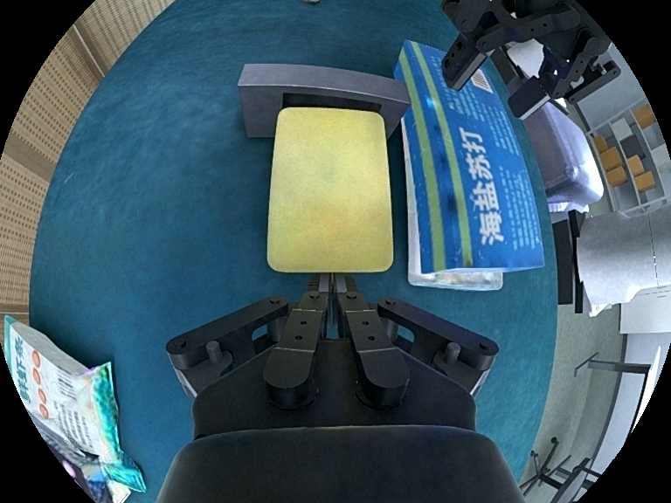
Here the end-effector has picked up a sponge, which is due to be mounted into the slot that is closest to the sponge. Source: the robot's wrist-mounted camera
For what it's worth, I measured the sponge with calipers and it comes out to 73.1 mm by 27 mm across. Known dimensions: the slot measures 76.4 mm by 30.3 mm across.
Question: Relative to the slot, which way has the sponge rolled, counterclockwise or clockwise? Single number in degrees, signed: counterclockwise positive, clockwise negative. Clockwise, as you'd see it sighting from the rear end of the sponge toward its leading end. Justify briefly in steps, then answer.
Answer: Across its leading end, its midline runs from (285, 117) to (374, 122)
Matched to the slot, that would run from (285, 115) to (373, 124)
So it's rolled about 5° counterclockwise
Answer: 5
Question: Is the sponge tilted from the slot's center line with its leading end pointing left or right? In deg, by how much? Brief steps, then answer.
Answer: Leading end at (330, 118)
50 mm back along its center line: (329, 178)
If it were straight, that would be at (330, 176)
The difference has a component of 0.7 px left
At about 1.55 px/mm, that's 0.7 / 1.55 = 0.5 mm
Its rear end leans asin(0.5 / 50) = 1° that way, so its leading end points right
Answer: right, 1°
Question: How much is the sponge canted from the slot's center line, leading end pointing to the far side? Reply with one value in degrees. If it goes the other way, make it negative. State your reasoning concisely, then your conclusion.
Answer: If it were straight, the sponge would be seen about 48° from end-on
It's seen about 52° from end-on
Its rear end leans 52 - 48 = 4° to the far side, so its leading end points to the near side
Answer: -4
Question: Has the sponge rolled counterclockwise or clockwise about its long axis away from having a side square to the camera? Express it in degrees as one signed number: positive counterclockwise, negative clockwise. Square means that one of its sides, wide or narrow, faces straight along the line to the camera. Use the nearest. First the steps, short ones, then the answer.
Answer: Across its leading end, its midline runs from (285, 117) to (374, 122)
Square to the camera, that would run from (285, 119) to (375, 119)
So it's rolled about 5° clockwise
Answer: -5
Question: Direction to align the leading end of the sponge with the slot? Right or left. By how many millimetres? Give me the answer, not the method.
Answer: left, 0.5 mm
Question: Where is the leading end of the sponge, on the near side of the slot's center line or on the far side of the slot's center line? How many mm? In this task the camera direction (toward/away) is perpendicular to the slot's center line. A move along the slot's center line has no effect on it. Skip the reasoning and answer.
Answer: near side, 3.6 mm
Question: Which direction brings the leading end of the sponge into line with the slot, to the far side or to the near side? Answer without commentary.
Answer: far side
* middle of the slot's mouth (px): (329, 109)
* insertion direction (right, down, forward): [-0.01, -0.98, 0.17]
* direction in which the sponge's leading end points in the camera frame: [0.00, -0.99, 0.10]
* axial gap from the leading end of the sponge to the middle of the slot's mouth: 12.7 mm
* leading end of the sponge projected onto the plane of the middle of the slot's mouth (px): (330, 106)
